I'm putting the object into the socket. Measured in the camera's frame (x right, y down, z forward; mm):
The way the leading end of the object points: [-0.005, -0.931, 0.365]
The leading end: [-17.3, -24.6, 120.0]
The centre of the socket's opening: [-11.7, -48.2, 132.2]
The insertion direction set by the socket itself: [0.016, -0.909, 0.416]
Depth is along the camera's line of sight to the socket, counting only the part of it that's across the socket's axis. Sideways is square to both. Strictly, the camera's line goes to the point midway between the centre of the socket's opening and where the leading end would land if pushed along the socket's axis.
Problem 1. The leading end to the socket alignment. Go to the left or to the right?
right

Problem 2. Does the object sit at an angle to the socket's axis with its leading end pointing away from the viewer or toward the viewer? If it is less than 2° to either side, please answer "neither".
toward

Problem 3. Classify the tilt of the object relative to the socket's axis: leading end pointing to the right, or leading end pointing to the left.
left
